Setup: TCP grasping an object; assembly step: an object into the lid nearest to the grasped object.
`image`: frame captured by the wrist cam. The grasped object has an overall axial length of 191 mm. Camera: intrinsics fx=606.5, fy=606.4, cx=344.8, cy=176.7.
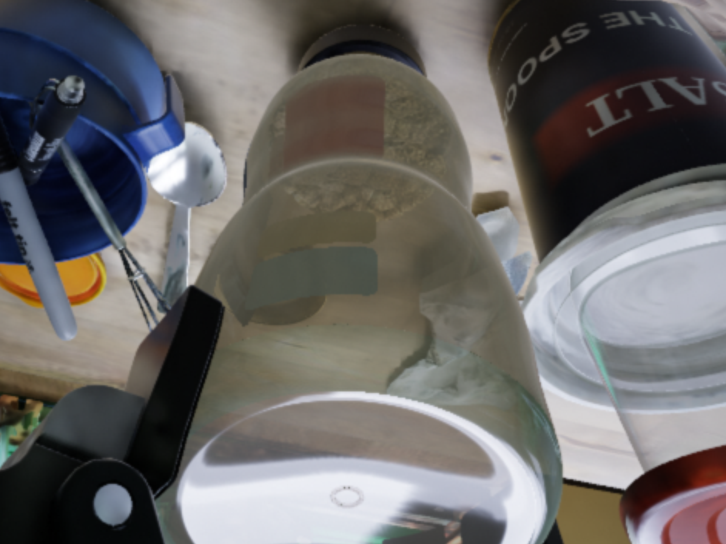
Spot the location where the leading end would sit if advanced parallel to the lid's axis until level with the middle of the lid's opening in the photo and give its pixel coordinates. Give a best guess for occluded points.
(360,96)

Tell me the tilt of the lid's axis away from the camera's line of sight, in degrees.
33

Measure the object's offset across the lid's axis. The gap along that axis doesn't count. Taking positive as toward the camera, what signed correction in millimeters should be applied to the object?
-2.7 mm

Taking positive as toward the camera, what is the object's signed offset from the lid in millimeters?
+2.7 mm

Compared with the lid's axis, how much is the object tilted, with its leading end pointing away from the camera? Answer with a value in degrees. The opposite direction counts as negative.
11

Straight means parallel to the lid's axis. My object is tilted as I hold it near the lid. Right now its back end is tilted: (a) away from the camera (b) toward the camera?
b

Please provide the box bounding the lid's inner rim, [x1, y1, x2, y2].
[298, 44, 424, 151]

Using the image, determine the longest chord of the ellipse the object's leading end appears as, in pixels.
124

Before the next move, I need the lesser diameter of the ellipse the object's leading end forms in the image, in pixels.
114

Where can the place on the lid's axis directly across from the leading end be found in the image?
(361,116)

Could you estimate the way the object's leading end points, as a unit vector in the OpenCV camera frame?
[0.03, -0.49, 0.87]

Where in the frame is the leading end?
(360,111)

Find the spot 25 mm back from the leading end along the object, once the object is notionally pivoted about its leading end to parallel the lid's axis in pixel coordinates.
(359,144)

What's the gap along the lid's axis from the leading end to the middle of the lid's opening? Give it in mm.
12.8 mm

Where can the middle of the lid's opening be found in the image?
(361,101)
